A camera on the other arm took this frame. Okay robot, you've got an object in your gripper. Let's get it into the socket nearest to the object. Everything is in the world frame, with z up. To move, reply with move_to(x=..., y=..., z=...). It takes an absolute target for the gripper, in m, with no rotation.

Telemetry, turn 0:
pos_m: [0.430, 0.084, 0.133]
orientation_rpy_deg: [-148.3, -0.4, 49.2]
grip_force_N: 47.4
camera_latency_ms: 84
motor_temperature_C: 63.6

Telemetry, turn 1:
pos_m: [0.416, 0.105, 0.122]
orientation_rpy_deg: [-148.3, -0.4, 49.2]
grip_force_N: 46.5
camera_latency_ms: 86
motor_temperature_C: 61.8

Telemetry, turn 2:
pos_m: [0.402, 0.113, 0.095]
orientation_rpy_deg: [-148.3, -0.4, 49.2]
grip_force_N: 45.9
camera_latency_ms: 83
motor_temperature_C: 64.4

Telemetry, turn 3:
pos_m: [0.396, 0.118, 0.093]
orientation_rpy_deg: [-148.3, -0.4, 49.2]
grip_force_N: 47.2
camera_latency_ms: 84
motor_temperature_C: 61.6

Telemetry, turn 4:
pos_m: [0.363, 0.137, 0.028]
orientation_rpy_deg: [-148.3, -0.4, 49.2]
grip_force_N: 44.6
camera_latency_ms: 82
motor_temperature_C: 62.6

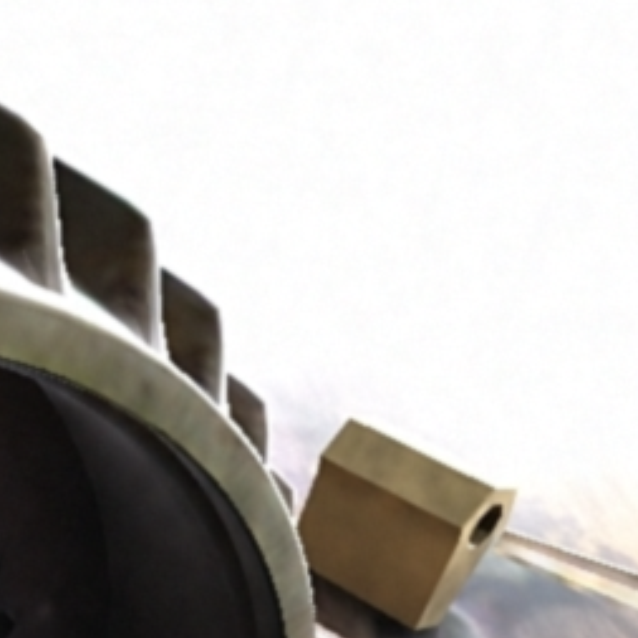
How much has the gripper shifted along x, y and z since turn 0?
[-0.067, 0.053, -0.105]

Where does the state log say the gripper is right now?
[0.363, 0.137, 0.028]
